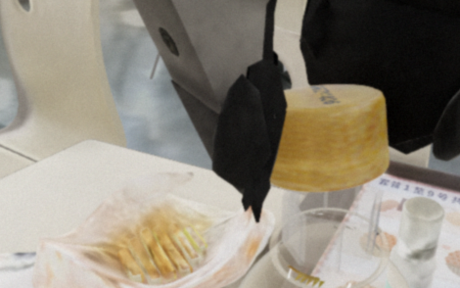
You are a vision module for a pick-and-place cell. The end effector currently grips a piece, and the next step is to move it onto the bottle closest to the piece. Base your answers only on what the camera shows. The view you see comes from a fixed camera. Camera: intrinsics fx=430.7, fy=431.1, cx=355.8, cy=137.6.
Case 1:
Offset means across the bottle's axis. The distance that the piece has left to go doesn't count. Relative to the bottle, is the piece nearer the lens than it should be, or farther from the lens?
Farther

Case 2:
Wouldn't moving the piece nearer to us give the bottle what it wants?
Yes

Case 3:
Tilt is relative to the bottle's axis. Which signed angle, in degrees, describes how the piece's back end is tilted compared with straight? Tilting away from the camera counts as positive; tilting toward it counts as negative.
+10°

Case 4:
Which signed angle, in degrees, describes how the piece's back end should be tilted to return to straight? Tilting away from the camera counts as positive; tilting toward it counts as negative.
-10°

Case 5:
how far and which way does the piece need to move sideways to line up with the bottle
2.1 mm right

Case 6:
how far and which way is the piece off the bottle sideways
2.1 mm left

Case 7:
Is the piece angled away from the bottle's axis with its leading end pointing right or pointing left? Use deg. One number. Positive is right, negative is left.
+9

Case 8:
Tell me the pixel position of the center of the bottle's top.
(334, 194)

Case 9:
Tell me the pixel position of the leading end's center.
(327, 166)

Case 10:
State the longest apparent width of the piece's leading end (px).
125

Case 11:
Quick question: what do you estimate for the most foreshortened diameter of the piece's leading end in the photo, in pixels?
45

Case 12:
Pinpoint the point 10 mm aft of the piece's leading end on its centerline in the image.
(323, 125)

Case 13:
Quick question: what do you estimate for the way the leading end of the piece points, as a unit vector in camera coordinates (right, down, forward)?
[0.06, 0.95, 0.30]

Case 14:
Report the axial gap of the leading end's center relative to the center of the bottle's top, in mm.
5.9

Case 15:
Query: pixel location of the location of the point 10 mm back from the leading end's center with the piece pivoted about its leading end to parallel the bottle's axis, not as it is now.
(330, 128)

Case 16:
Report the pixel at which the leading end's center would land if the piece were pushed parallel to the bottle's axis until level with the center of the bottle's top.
(325, 188)
